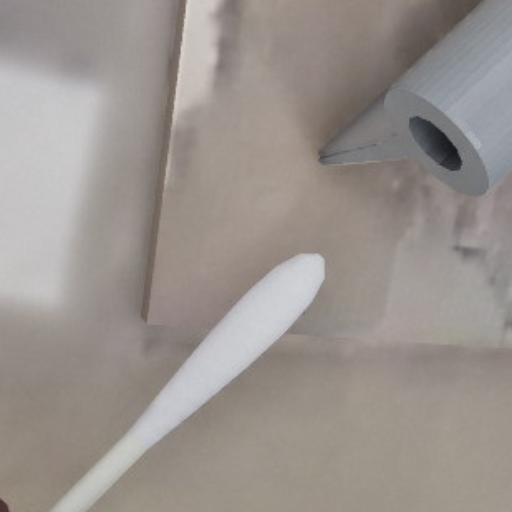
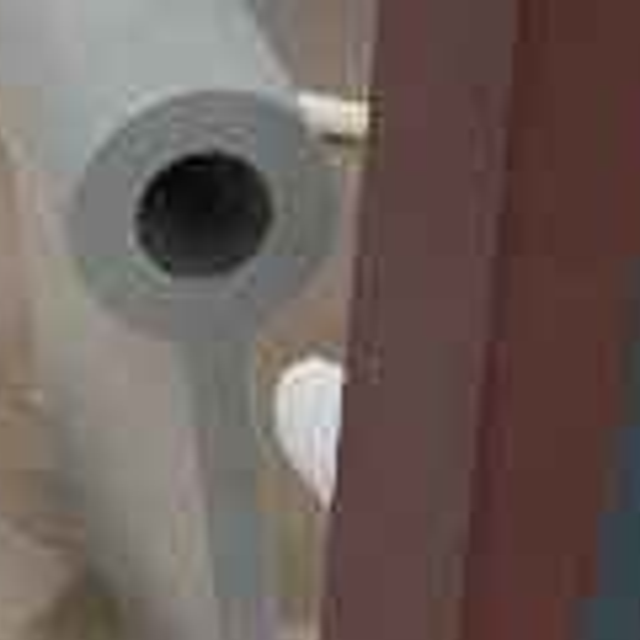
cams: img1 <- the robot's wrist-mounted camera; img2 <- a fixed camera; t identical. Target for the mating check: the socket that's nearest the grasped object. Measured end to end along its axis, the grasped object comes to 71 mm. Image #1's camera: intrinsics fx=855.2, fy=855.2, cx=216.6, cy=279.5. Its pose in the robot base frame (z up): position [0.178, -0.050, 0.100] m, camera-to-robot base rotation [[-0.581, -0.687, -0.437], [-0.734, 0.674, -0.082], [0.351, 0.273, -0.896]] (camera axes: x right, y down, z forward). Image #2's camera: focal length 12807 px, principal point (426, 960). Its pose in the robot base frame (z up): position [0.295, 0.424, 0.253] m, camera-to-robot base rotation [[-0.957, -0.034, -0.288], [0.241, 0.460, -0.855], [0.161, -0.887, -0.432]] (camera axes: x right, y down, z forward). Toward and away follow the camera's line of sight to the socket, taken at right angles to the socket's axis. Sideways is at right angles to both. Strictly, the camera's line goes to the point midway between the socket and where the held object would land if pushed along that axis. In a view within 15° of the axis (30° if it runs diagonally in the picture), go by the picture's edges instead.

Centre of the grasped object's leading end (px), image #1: (320, 257)
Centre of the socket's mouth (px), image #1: (434, 144)
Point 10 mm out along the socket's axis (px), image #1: (352, 220)
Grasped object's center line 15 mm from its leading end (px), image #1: (201, 377)
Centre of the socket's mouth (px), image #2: (204, 216)
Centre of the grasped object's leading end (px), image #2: (303, 383)
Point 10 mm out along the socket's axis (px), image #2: (256, 310)
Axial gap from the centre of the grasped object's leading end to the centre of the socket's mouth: 13.9 mm
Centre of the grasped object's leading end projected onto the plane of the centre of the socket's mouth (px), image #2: (231, 251)
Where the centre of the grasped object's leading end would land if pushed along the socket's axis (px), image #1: (432, 154)
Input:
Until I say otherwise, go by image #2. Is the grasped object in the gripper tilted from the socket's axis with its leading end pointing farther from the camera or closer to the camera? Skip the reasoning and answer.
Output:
Farther
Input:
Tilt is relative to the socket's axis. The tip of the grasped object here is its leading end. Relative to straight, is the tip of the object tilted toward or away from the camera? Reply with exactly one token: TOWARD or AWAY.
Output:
AWAY
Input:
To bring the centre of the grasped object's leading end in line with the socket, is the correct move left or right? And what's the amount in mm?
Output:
0.3 mm left
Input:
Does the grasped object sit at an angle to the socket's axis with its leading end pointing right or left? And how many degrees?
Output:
3° left
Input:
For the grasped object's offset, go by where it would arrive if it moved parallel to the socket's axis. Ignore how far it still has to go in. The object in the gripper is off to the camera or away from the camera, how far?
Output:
Away from the camera, 2.2 mm.
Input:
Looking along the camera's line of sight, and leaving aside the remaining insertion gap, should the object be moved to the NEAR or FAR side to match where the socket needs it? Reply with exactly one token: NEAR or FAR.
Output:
NEAR
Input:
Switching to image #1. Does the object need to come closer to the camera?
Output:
Yes.
